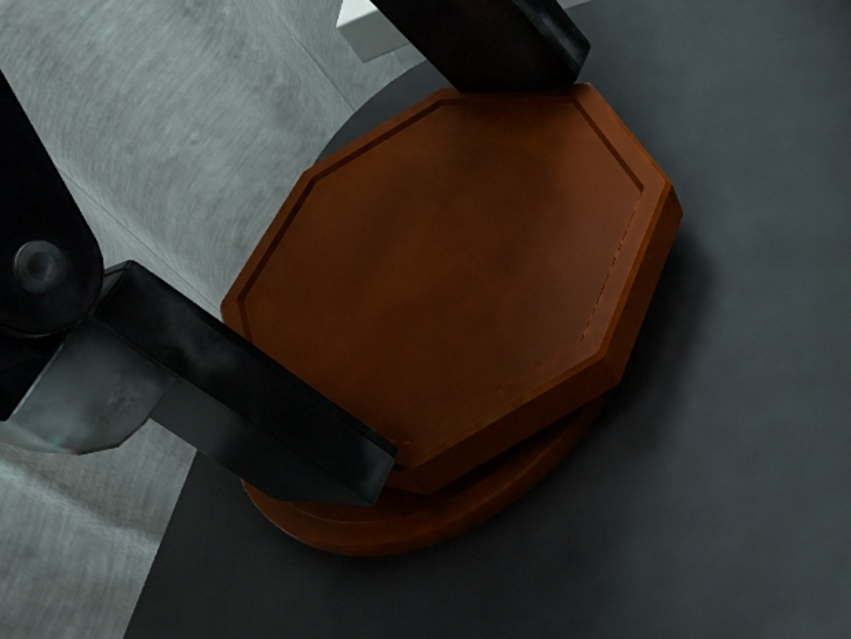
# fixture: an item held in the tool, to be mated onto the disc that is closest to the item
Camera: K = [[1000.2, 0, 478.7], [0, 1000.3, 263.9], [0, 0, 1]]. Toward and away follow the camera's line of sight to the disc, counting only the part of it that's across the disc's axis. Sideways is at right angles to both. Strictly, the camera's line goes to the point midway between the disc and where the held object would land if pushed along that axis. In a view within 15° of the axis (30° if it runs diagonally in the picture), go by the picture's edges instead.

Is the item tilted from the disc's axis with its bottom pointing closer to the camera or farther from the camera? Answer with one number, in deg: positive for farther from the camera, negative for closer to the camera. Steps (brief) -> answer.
Bottom at (447, 277)
10 mm back along its center line: (416, 233)
If it were straight, that would be at (411, 232)
The difference has a component of 3.2 px closer to the camera
At about 4.37 px/mm, that's 3.2 / 4.37 = 0.7 mm
Its top leans asin(0.7 / 10) = 4° that way, so its bottom points farther from the camera
=> 4

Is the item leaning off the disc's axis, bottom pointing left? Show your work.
Bottom at (447, 277)
10 mm back along its center line: (416, 233)
If it were straight, that would be at (411, 232)
The difference has a component of 3.2 px right
At about 7.39 px/mm, that's 3.2 / 7.39 = 0.4 mm
Its top leans asin(0.4 / 10) = 2° that way, so its bottom points left
=> yes

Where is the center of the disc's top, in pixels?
(416, 332)

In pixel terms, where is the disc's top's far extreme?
(338, 233)

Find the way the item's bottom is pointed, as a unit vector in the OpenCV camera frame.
[0.40, 0.60, 0.69]

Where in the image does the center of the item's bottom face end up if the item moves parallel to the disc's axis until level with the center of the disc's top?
(466, 301)
